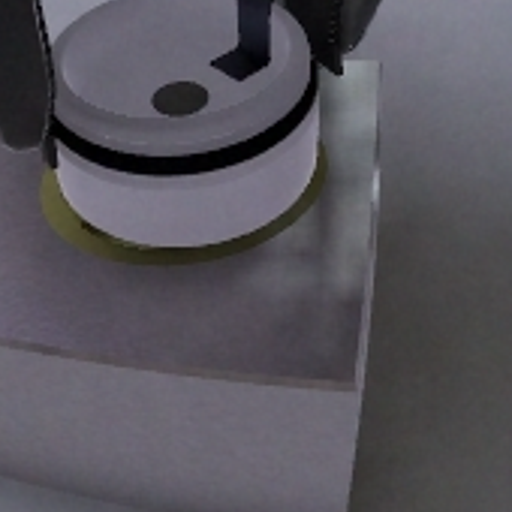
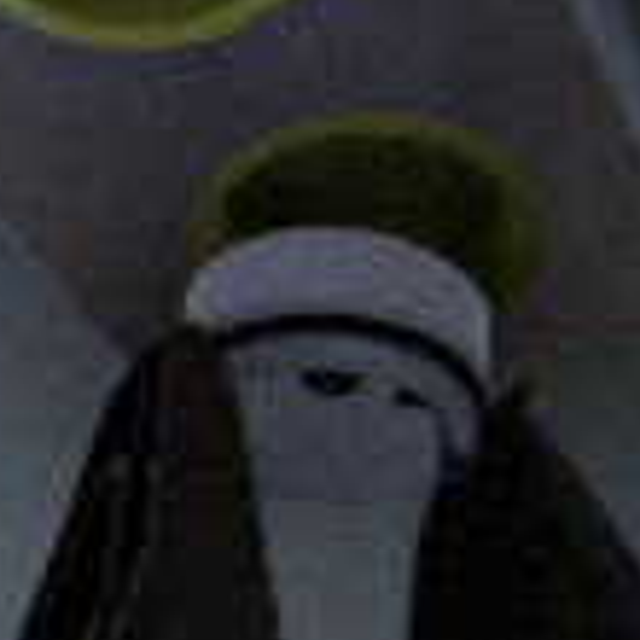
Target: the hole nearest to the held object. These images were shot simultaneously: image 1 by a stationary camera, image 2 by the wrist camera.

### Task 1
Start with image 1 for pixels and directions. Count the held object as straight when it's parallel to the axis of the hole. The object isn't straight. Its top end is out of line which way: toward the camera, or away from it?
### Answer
toward
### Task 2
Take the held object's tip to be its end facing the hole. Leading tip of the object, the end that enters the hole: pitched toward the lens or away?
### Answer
Away
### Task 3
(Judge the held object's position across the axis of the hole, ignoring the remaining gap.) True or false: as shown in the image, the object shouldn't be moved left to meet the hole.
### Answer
False
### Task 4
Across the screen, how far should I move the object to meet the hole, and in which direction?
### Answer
0.7 mm to the left
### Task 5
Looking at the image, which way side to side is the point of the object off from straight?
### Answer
Left
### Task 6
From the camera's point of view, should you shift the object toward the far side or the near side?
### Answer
The far side
